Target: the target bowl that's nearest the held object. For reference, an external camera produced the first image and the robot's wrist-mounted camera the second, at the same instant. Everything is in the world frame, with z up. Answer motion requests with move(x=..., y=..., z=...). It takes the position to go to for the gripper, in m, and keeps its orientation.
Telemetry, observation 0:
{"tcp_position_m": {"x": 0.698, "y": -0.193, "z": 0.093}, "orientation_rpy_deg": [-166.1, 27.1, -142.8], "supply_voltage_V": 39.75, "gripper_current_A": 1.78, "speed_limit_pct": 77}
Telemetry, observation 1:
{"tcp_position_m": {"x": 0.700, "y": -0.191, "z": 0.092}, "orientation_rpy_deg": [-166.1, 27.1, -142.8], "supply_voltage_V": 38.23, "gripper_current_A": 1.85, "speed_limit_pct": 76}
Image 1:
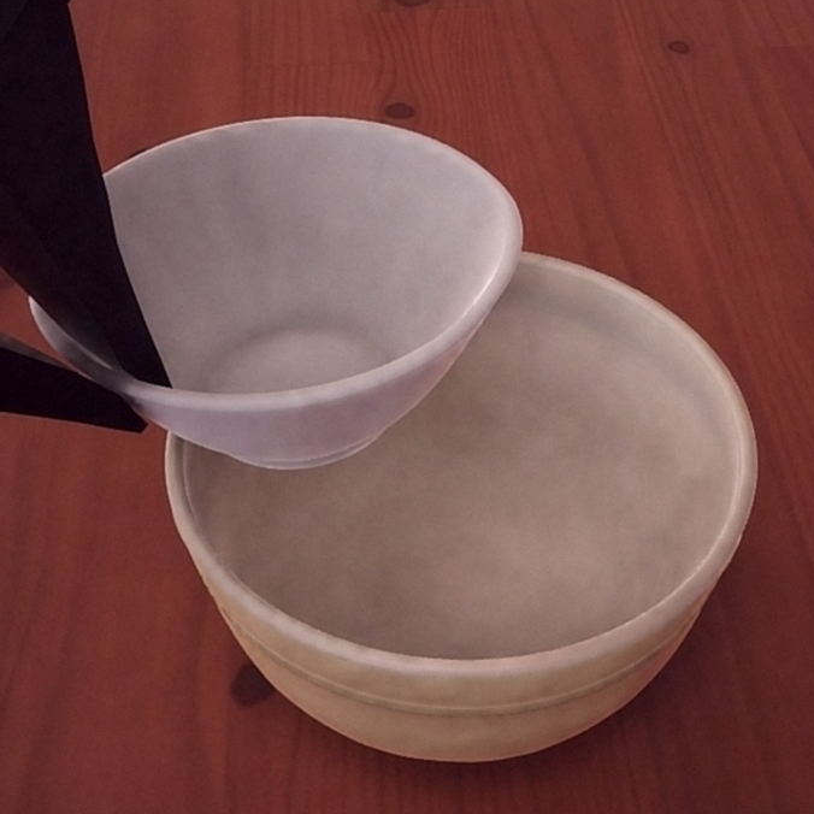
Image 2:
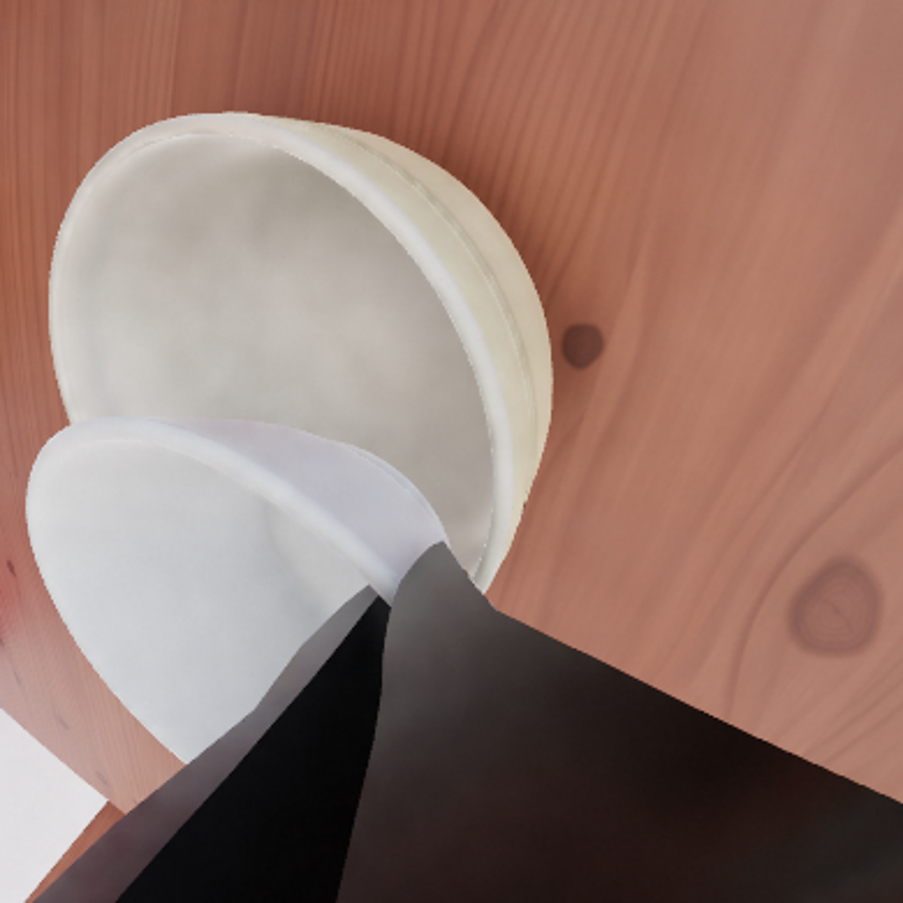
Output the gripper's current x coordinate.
0.700 m
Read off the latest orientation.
[-166.1, 27.1, -142.8]
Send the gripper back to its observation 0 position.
move(x=0.698, y=-0.193, z=0.093)
